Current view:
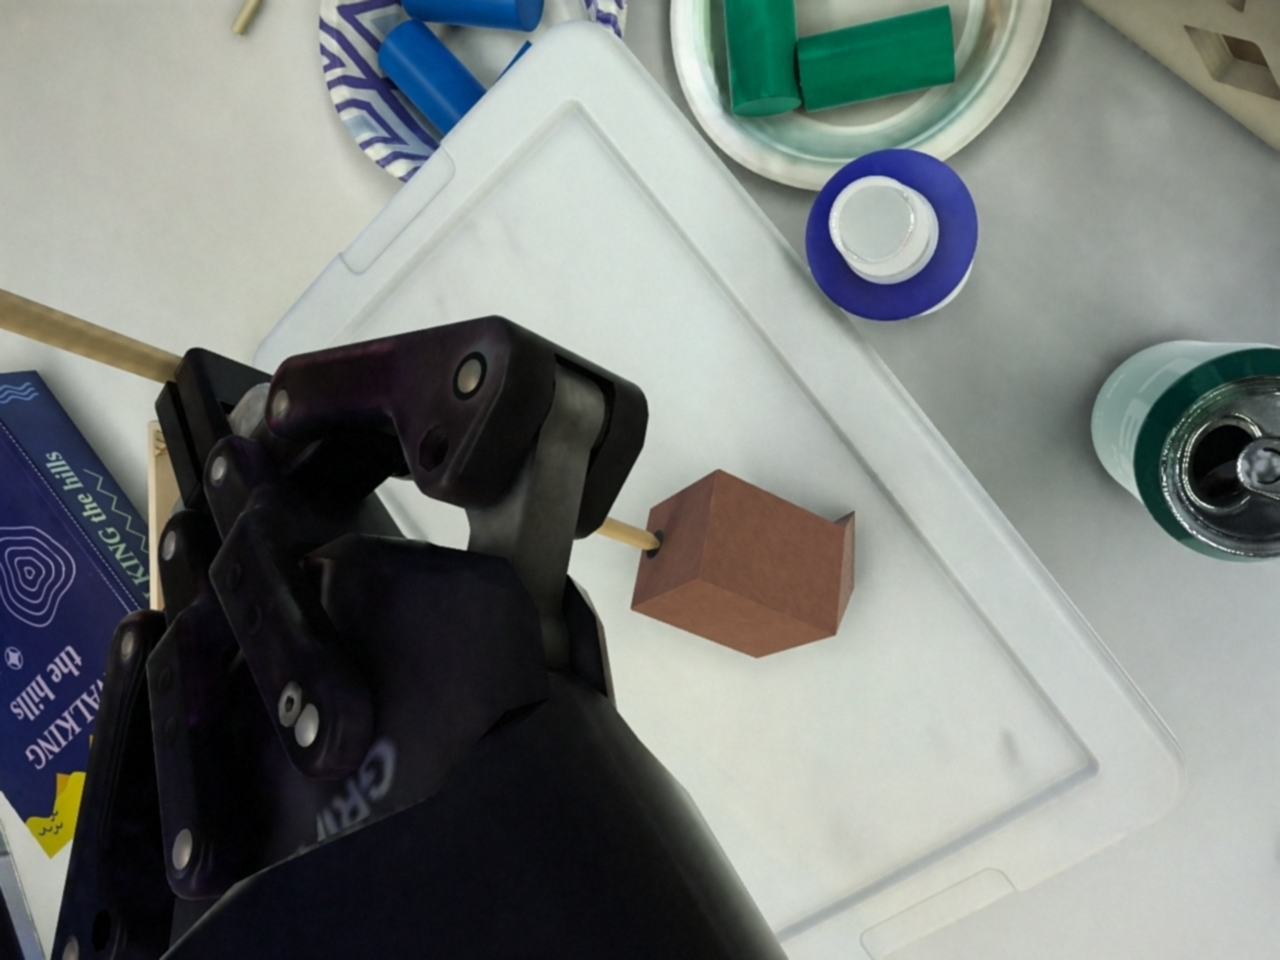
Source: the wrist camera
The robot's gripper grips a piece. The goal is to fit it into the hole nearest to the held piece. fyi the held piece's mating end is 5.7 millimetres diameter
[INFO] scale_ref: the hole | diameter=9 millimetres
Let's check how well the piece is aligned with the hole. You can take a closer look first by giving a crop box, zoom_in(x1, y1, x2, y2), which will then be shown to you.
zoom_in(600, 470, 720, 590)
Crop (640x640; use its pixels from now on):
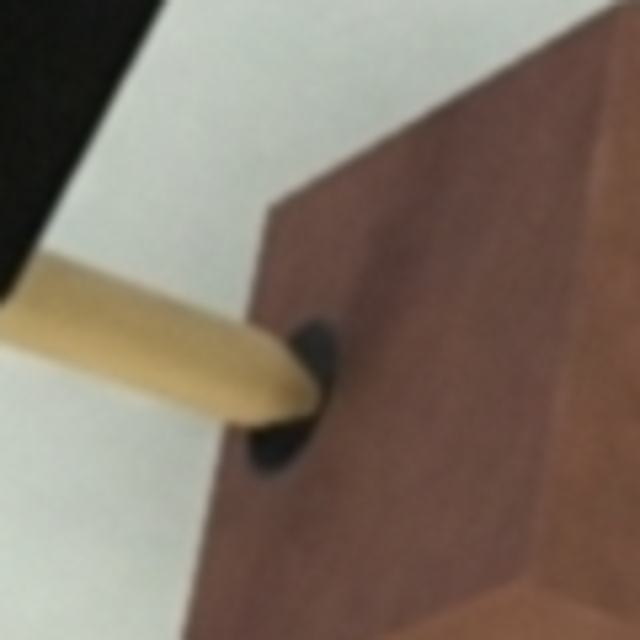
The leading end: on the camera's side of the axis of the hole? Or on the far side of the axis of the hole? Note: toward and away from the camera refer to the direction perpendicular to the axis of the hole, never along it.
camera's side
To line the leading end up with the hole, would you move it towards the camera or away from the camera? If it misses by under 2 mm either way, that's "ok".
away
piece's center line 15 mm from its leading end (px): (129, 334)
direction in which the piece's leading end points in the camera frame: [0.67, 0.28, 0.69]
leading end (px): (307, 398)
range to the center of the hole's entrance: 29.5 cm
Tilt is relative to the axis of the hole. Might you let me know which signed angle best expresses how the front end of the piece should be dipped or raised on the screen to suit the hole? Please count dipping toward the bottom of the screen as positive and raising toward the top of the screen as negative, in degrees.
+2°
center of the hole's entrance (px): (291, 398)
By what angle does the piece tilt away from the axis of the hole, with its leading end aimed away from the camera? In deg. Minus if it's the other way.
21
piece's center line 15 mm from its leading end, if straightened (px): (83, 304)
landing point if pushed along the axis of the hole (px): (327, 407)
